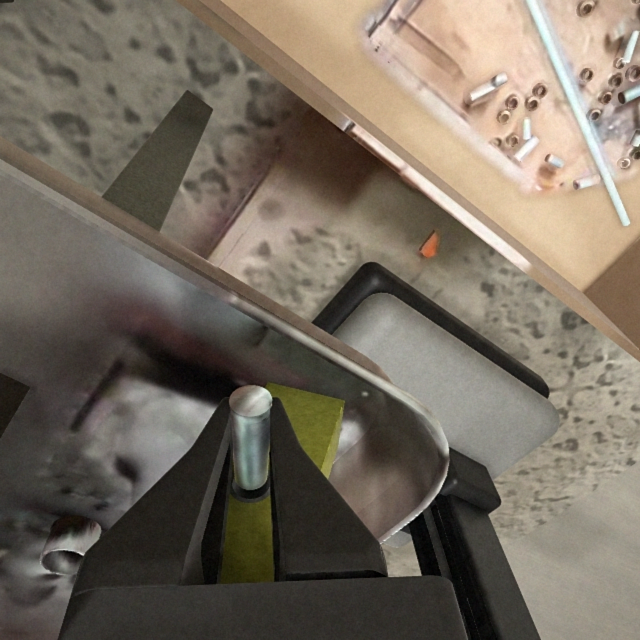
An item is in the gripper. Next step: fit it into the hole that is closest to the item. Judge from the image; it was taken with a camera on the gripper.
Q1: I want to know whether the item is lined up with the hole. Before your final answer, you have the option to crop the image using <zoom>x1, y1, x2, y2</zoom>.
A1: <zoom>160, 370, 330, 540</zoom>
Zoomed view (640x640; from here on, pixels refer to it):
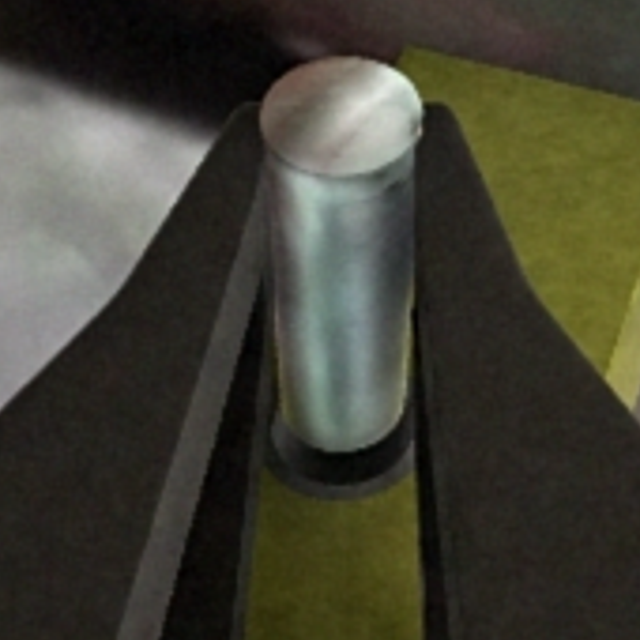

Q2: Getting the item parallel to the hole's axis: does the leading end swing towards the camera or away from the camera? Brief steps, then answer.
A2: Leading end at (343, 401)
30 mm back along its center line: (342, 197)
If it were straight, that would be at (344, 179)
The difference has a component of 16.6 px towards the camera
At about 8.16 px/mm, that's 16.6 / 8.16 = 2.0 mm
Its back end leans asin(2.0 / 30) = 4° that way, so its leading end points away from the camera
So: towards

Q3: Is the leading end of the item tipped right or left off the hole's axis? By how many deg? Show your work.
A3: Leading end at (343, 401)
30 mm back along its center line: (342, 197)
If it were straight, that would be at (344, 179)
The difference has a component of 1.7 px left
At about 11.4 px/mm, that's 1.7 / 11.4 = 0.1 mm
Its back end leans asin(0.1 / 30) = 0° that way
So: 0°

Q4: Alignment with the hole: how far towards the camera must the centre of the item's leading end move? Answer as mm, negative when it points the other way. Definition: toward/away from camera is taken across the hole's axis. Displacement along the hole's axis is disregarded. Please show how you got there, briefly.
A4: Leading end at (343, 401), hole at (343, 425)
Gap along the axis ≈ 7.8 mm
Pushed straight in, it lands at (343, 452)
Its miss has a component of 27.3 px towards the camera
Scale that way ≈ 8.26 px/mm
Offset = 27.3 / 8.26 = 3.3 mm
So: -3.3

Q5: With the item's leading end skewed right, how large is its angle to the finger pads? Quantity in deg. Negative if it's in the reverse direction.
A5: -1
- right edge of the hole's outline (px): (414, 422)
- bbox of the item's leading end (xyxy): [281, 350, 404, 455]
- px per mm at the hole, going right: 9.9
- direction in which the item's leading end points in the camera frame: [-0.08, 0.79, 0.60]
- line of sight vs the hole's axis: 38°
